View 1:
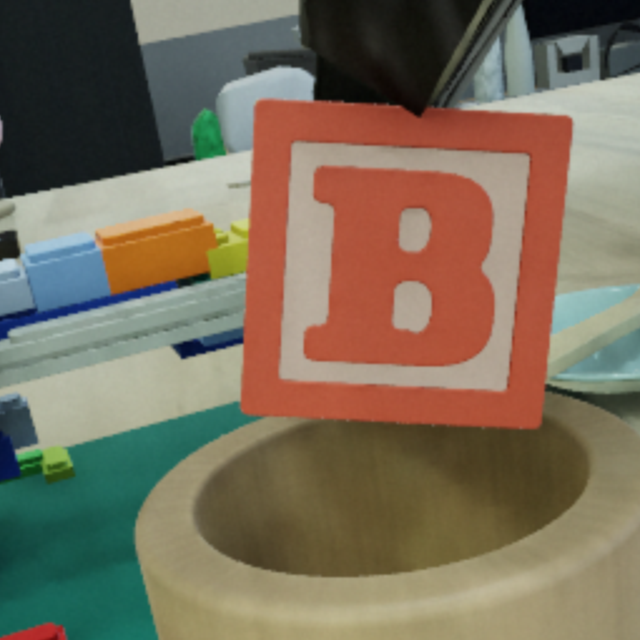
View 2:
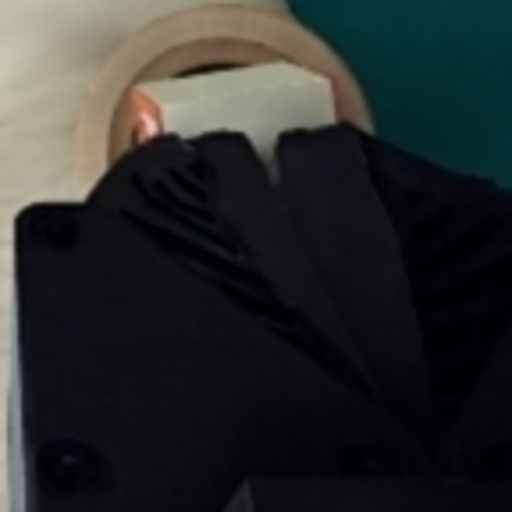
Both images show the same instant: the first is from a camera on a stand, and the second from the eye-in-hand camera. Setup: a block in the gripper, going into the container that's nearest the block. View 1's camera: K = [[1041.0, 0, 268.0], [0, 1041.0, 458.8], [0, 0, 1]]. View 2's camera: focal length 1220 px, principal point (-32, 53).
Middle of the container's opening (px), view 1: (385, 473)
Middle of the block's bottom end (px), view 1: (374, 398)
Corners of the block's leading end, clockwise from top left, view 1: (245, 374), (477, 386), (541, 430), (239, 415)
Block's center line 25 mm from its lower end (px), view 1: (391, 162)
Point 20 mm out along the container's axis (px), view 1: (360, 303)
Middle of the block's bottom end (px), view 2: (220, 147)
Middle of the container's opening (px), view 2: (221, 149)
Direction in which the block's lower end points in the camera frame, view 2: [-0.01, -0.09, 1.00]
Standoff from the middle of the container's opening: 9 mm
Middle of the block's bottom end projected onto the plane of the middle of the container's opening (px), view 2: (220, 149)
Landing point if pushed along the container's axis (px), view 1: (385, 473)
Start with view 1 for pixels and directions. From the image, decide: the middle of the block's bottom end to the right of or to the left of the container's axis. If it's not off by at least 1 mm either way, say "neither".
neither
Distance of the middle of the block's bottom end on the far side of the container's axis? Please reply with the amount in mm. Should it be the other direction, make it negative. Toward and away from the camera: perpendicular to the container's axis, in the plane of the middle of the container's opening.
0
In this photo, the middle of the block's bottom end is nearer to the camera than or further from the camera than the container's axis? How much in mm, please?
0 mm
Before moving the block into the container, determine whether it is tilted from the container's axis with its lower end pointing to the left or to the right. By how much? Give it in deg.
Left, 12.3°
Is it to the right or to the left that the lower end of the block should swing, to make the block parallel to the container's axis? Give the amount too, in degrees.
Right, 12.3°
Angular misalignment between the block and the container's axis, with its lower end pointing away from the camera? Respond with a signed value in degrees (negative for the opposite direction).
-11.8
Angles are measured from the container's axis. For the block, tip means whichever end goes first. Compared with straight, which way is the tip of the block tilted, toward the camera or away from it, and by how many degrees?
Toward the camera, 11.8°
